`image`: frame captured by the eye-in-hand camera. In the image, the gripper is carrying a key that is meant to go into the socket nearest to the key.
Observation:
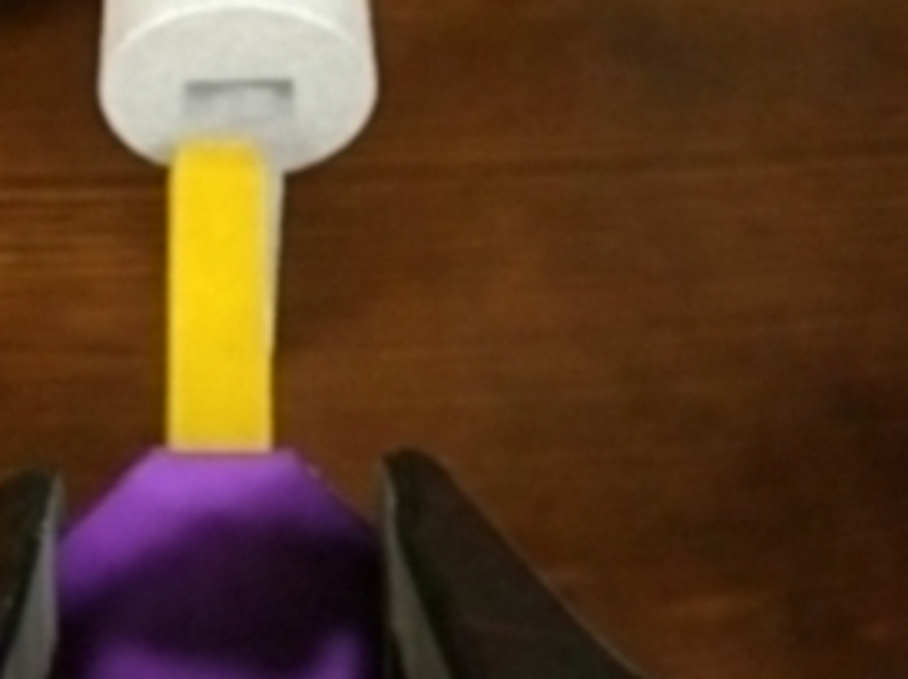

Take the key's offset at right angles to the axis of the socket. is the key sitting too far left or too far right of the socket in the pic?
too far left
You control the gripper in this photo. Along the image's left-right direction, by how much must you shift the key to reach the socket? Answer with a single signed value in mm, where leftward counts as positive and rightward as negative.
-1.9 mm
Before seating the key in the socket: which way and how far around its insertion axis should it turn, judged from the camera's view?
counterclockwise 8.3°
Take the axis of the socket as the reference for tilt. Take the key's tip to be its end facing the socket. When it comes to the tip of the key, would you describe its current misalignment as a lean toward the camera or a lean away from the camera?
Toward
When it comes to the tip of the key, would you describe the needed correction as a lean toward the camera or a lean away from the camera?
Away
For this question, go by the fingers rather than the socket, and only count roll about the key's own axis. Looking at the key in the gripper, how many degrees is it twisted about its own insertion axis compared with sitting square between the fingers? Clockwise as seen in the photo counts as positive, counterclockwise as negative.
7.0°
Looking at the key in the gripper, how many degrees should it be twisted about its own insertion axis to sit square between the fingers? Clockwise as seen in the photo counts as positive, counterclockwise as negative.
-7.0°
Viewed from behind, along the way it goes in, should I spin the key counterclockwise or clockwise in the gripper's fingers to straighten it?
counterclockwise
